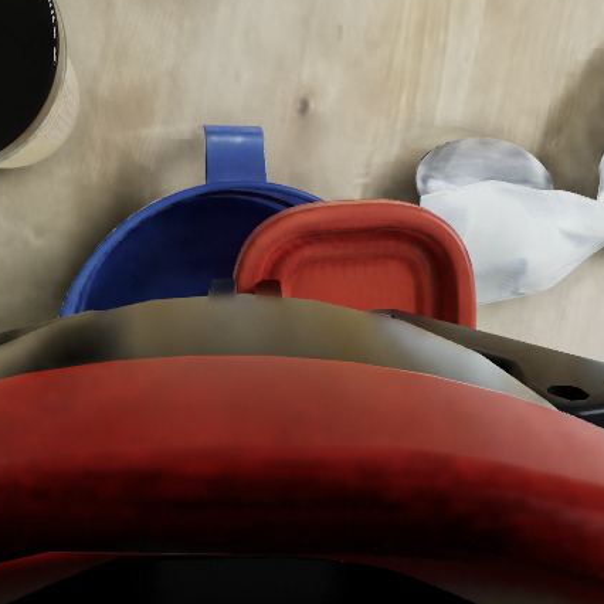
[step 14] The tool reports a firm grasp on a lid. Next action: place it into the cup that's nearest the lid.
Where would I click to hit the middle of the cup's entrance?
[244, 364]
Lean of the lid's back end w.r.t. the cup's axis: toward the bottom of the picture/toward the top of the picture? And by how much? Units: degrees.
Down, 1°
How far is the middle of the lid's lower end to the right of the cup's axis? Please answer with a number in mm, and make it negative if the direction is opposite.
27.5
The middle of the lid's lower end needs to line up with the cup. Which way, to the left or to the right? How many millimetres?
Left, 27.5 mm
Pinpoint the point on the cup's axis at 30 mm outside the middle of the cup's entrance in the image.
[267, 398]
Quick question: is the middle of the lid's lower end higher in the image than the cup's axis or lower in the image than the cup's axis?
Higher
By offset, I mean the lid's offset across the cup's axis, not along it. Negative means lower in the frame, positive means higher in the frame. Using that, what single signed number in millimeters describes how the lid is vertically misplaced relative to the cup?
+12.9 mm
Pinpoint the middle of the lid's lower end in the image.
[346, 324]
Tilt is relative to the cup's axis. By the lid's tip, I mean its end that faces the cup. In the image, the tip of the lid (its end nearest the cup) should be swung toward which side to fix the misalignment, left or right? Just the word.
left
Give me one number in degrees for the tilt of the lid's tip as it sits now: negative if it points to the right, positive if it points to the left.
-11°
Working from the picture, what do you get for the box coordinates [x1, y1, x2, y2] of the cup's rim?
[59, 190, 405, 527]
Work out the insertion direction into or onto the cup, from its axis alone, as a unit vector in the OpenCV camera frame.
[-0.27, -0.15, 0.95]
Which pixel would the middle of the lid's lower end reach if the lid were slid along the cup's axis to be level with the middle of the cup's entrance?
[333, 315]
